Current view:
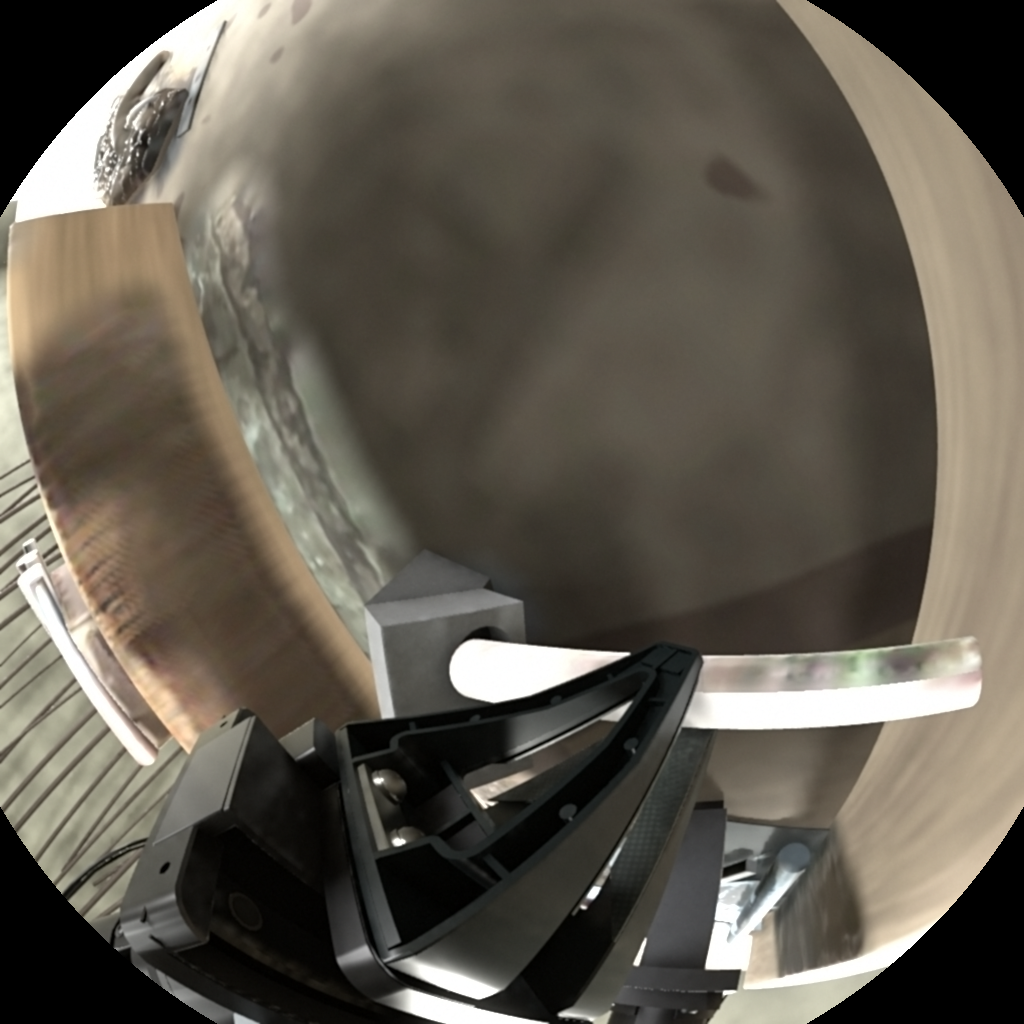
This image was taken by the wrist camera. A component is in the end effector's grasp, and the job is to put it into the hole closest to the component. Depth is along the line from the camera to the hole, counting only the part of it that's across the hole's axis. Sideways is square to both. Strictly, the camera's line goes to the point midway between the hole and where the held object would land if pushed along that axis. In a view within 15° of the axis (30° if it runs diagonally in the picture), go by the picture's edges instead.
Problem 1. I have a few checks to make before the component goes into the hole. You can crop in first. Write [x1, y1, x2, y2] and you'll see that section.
[380, 540, 620, 780]
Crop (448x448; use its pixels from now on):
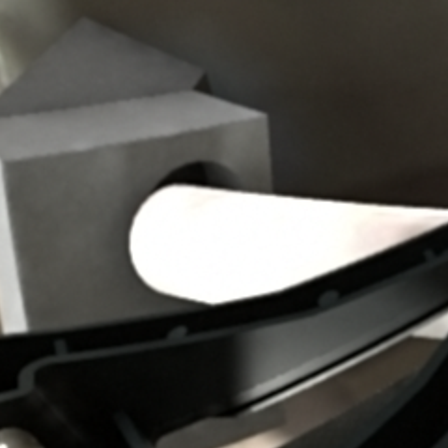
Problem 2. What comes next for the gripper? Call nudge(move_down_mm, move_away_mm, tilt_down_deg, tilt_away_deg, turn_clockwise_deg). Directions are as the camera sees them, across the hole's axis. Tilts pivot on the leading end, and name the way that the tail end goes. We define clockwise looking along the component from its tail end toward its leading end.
nudge(-6.6, 3.0, 15, -1, 0)
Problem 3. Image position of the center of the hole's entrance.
(198, 218)
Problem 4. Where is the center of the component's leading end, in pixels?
(176, 239)
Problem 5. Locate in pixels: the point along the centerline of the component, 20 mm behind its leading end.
(234, 249)
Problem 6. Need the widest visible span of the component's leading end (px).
108
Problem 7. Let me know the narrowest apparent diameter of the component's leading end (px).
91
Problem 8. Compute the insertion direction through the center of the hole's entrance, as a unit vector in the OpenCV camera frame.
[-0.49, 0.03, 0.87]
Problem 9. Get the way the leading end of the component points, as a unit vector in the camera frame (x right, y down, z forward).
[-0.63, 0.21, 0.75]
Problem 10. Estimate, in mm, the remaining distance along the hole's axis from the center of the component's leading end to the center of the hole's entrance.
3.0 mm
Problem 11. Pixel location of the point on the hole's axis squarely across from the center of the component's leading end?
(204, 222)
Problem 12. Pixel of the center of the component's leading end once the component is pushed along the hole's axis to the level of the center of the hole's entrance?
(170, 235)
